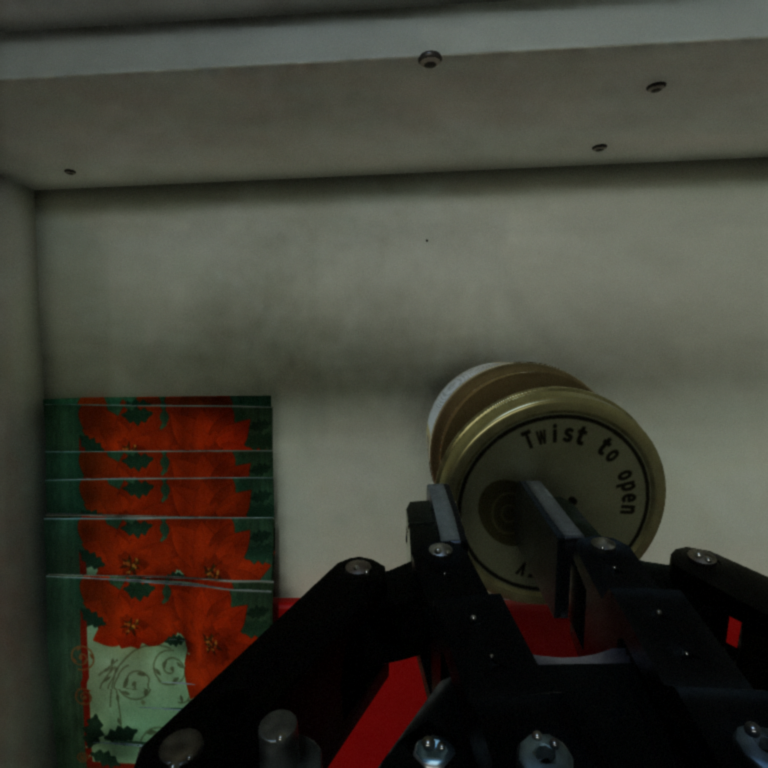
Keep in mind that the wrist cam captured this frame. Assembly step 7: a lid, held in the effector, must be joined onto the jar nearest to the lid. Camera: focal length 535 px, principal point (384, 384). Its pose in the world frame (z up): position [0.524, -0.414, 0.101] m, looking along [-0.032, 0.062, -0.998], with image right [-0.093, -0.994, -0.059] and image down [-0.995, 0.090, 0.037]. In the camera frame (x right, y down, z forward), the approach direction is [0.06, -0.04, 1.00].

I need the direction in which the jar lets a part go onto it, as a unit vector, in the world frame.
[0.00, 0.00, -1.00]
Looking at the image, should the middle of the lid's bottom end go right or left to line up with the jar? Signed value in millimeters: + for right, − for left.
0.1
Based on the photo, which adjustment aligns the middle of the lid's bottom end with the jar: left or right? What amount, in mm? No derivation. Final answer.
Right, 0.1 mm
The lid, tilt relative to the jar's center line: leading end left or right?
Left
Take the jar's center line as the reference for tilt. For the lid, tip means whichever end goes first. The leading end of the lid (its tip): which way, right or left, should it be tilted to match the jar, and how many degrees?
Right, 5°
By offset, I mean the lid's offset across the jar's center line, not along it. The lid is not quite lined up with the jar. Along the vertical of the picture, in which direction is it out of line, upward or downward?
Downward
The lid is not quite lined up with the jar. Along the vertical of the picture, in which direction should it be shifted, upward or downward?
Upward
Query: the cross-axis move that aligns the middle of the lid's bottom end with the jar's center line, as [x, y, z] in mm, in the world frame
[6.4, -0.7, 0.0]
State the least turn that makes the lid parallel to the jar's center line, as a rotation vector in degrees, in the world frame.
[-4, 13, 0]
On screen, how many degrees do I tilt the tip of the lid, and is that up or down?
12°, down
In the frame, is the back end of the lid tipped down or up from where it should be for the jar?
down
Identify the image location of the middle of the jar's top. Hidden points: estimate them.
(533, 464)
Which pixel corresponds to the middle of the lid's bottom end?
(544, 494)
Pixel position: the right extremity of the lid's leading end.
(655, 491)
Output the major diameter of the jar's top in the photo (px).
189 px
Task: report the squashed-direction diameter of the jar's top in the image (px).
180 px
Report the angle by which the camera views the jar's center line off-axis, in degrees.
16°
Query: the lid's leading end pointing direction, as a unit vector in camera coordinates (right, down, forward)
[-0.04, -0.25, 0.97]
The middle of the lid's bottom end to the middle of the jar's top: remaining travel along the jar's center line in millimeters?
18.0 mm
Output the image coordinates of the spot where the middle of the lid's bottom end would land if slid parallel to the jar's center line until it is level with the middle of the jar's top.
(532, 482)
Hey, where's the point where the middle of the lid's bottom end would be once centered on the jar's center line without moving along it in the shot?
(545, 474)
